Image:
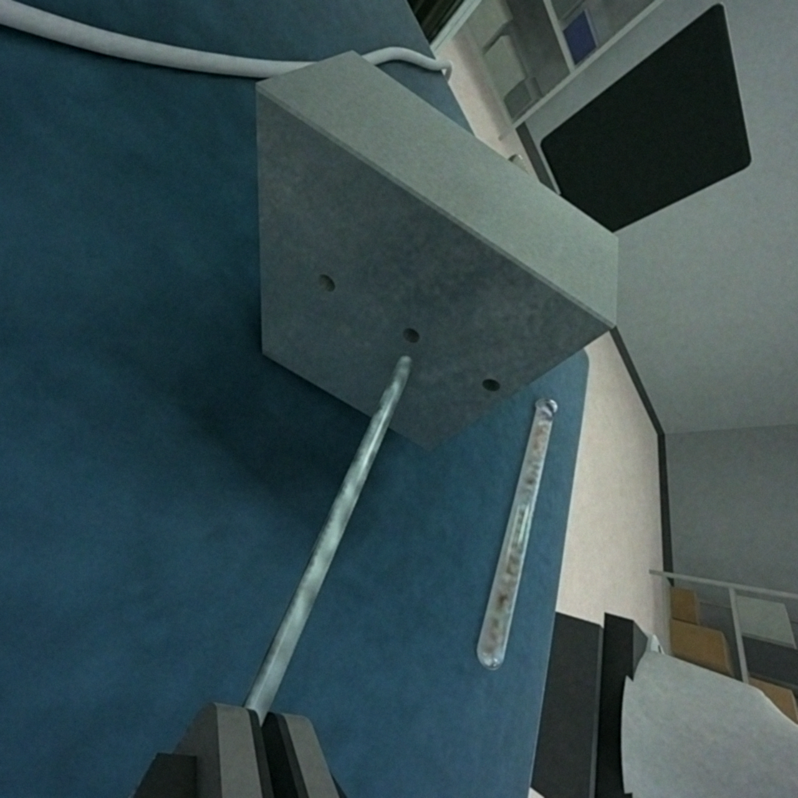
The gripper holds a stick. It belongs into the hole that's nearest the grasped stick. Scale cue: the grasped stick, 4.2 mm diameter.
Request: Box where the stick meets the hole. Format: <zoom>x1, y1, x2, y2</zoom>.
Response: <zoom>320, 300, 450, 430</zoom>
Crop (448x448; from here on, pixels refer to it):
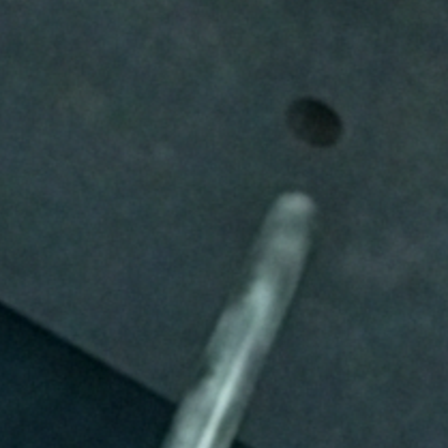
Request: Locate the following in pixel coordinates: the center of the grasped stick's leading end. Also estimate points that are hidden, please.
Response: (301, 205)
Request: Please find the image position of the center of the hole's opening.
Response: (314, 123)
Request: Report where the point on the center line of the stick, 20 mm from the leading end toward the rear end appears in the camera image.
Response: (216, 399)
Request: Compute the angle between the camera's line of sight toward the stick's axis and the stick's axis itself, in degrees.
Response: 51.3 degrees
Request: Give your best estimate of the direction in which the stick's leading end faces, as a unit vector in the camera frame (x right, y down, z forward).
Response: [0.33, -0.79, 0.52]
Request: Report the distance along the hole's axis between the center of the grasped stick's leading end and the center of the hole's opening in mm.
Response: 7.5 mm
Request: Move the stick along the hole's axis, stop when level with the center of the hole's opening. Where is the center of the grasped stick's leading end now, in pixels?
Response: (333, 146)
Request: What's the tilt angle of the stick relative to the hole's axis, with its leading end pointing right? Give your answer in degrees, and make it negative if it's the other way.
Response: -3.9
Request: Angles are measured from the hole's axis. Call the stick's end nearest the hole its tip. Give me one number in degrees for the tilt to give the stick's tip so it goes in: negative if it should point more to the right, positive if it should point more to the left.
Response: -3.9°
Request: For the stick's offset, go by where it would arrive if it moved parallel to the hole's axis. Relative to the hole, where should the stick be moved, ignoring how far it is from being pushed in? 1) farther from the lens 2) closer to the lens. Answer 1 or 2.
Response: 2
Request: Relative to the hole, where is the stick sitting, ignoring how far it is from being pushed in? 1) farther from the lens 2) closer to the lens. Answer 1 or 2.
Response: 1
